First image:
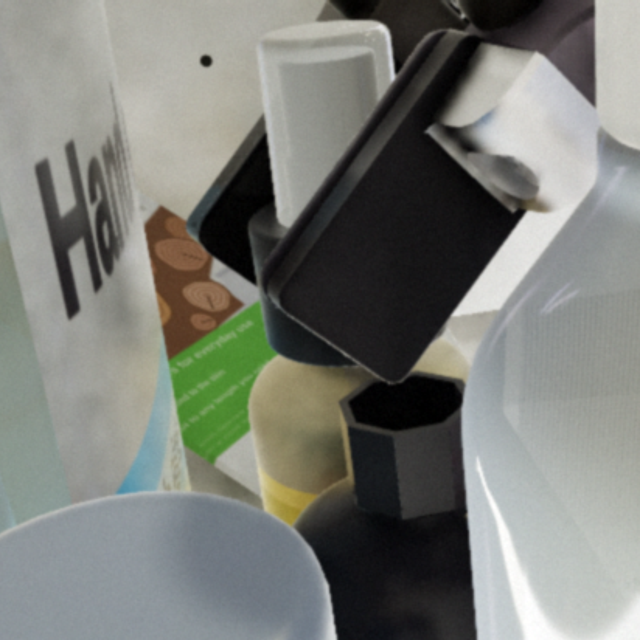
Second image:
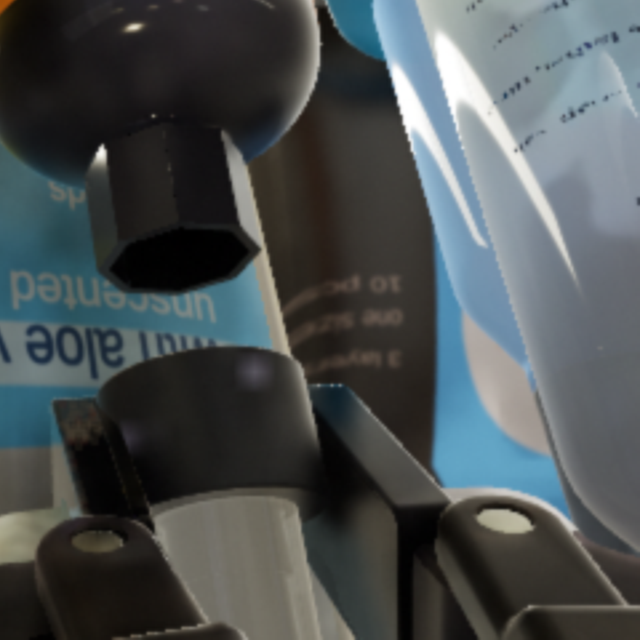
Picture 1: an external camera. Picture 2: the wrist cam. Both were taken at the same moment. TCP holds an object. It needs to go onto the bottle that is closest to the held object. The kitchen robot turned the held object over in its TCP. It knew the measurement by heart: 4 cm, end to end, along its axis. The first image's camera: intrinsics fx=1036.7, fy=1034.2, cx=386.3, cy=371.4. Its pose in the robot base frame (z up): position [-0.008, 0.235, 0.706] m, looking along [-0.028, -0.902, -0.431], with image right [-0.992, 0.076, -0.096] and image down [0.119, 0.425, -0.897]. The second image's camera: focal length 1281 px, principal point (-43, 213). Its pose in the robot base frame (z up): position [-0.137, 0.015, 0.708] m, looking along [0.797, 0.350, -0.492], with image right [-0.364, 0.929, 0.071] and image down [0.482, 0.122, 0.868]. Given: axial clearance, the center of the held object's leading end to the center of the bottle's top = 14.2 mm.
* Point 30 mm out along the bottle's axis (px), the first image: (387, 206)

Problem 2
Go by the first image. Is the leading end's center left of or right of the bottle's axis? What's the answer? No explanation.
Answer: Left
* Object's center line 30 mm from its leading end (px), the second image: (241, 629)

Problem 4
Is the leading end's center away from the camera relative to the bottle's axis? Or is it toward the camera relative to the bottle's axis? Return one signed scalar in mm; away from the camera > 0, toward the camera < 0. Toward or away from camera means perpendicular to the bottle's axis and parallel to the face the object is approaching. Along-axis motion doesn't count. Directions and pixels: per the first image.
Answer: -3.6

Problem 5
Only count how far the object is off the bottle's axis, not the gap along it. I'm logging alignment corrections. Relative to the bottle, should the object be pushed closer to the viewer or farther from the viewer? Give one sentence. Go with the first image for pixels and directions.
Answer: It should be pushed farther from the viewer.
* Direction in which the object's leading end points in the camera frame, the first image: [0.10, 0.89, 0.44]
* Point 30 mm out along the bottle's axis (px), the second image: (219, 491)
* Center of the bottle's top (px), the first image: (406, 401)
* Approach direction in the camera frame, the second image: [-0.07, -0.87, 0.49]
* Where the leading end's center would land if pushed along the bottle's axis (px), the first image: (368, 417)
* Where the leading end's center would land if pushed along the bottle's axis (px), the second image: (179, 283)
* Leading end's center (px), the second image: (197, 384)
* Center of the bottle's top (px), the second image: (179, 260)
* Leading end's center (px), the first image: (358, 328)
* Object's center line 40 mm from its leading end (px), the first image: (322, 31)
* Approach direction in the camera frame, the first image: [0.10, 0.90, 0.43]
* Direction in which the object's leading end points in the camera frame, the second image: [-0.08, -0.87, 0.49]

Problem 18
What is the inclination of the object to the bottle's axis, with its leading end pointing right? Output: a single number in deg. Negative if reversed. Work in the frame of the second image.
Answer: -0.3
